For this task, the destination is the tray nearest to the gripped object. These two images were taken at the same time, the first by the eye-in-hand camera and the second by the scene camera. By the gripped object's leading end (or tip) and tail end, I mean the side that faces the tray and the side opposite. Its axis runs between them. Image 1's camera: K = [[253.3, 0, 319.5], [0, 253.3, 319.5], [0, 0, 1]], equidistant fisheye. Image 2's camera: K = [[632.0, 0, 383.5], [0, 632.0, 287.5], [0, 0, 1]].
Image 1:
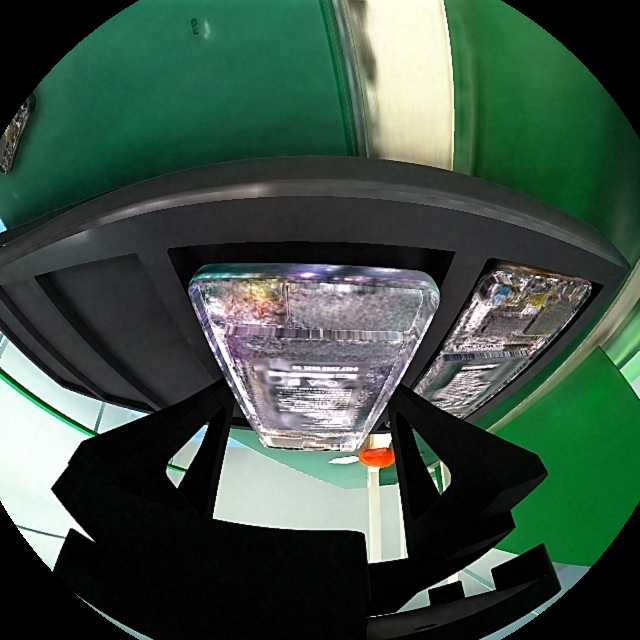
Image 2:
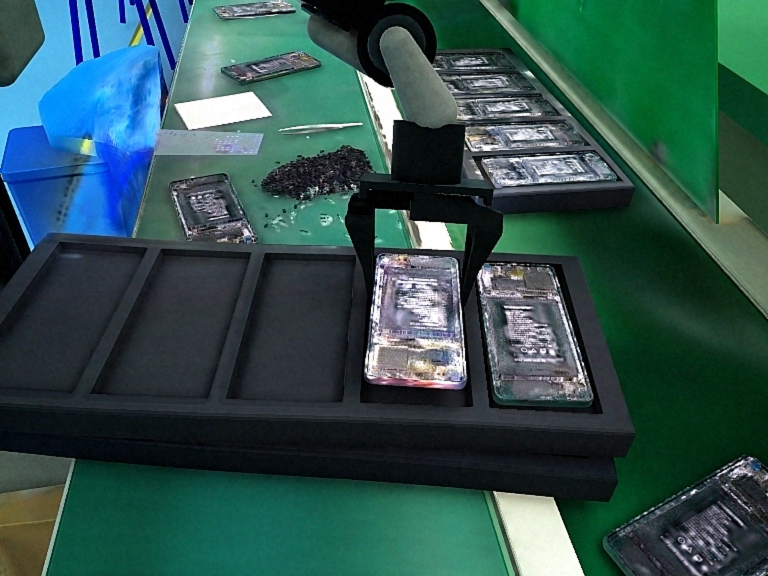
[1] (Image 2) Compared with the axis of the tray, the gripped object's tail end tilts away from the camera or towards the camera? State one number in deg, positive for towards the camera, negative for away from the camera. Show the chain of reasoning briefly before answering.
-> Leading end at (416, 316)
10 mm back along its center line: (416, 306)
If it were straight, that would be at (416, 307)
The difference has a component of 0.5 px away from the camera
At about 0.81 px/mm, that's 0.5 / 0.81 = 0.6 mm
Its tail end leans asin(0.6 / 10) = 3° that way, so its leading end points towards the camera
Answer: -3
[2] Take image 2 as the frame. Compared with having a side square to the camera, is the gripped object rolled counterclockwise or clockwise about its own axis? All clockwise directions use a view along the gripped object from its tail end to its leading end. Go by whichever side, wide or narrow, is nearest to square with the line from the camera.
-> counterclockwise
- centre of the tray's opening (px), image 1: (311, 387)
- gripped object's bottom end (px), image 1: (311, 399)
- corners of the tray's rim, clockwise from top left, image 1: (166, 246), (453, 248), (363, 430), (264, 428)
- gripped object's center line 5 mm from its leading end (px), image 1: (311, 407)
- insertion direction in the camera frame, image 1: [0.01, -0.76, 0.64]
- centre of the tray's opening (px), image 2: (415, 322)
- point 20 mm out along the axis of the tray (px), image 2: (416, 304)
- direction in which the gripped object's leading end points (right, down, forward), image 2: [-0.04, 0.81, 0.59]
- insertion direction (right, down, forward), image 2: [-0.04, 0.77, 0.64]
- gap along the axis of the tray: 6.6 mm
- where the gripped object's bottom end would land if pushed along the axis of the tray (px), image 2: (415, 322)
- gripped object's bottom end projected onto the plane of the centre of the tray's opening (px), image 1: (311, 387)
